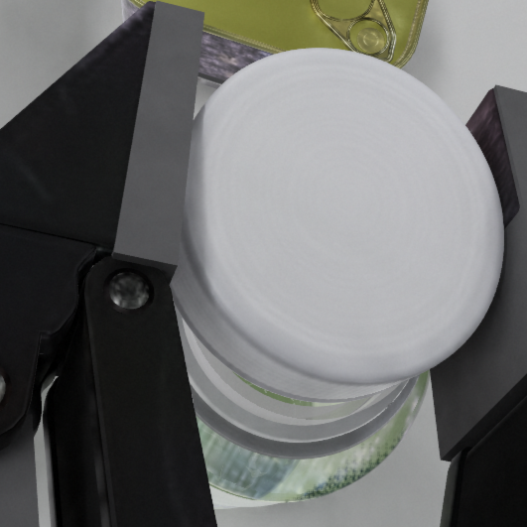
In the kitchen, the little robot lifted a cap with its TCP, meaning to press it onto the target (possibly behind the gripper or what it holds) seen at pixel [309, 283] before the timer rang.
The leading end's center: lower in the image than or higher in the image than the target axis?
higher

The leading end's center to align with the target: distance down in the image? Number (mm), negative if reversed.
3

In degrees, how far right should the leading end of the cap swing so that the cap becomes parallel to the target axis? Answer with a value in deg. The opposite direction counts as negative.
9

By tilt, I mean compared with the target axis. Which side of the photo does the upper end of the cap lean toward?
The right.

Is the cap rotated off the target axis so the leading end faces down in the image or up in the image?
down

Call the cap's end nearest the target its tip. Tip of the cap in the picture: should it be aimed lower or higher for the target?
higher
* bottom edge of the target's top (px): [314, 421]
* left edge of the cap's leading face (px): [154, 218]
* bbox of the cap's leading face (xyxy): [154, 82, 464, 402]
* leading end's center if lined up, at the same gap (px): [334, 251]
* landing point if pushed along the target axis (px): [292, 264]
